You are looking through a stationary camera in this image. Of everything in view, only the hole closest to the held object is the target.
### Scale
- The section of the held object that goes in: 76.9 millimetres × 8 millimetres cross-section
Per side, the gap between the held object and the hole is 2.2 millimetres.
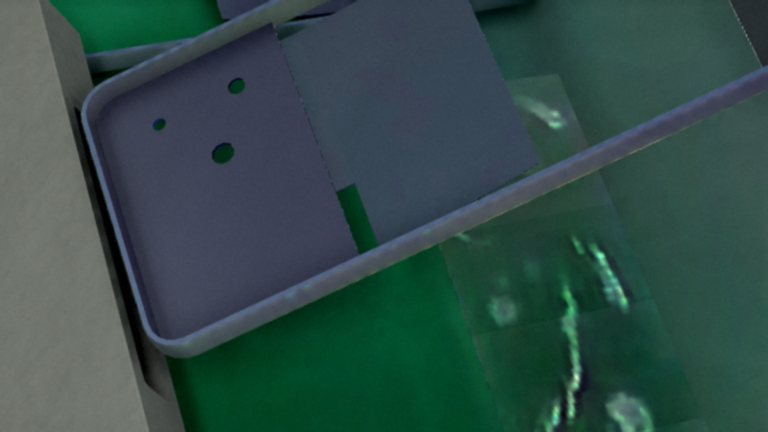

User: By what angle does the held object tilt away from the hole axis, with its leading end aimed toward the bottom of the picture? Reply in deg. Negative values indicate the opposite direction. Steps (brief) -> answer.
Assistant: Leading end at (116, 228)
50 mm back along its center line: (311, 133)
If it were straight, that would be at (308, 133)
The difference has a component of 1.7 px toward the bottom of the picture
At about 4.45 px/mm, that's 1.7 / 4.45 = 0.4 mm
Its rear end leans asin(0.4 / 50) = 0° that way
Answer: 0

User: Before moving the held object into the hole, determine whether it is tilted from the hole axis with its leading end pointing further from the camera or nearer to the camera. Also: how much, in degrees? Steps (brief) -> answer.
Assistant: If it were straight, the held object would be seen about 74° from end-on
It's seen about 77° from end-on
Its rear end leans 77 - 74 = 3° further from the camera, so its leading end points nearer to the camera
Answer: nearer, 3°

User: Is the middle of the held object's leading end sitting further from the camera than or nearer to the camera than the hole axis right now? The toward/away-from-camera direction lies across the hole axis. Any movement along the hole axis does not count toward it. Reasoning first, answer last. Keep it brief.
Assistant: Leading end at (116, 228), hole at (119, 248)
Gap along the axis ≈ 4.2 mm
Pushed straight in, it lands at (100, 236)
Its miss has a component of 12.2 px nearer to the camera
Scale that way ≈ 1.24 px/mm
Offset = 12.2 / 1.24 = 9.8 mm
Answer: nearer

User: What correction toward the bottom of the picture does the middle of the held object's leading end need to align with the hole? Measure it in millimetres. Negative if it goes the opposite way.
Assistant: +4.6
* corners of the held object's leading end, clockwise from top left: (75, 106), (88, 122), (159, 357), (145, 344)
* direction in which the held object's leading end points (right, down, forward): [-0.90, 0.43, 0.12]
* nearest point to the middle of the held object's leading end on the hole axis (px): (135, 241)
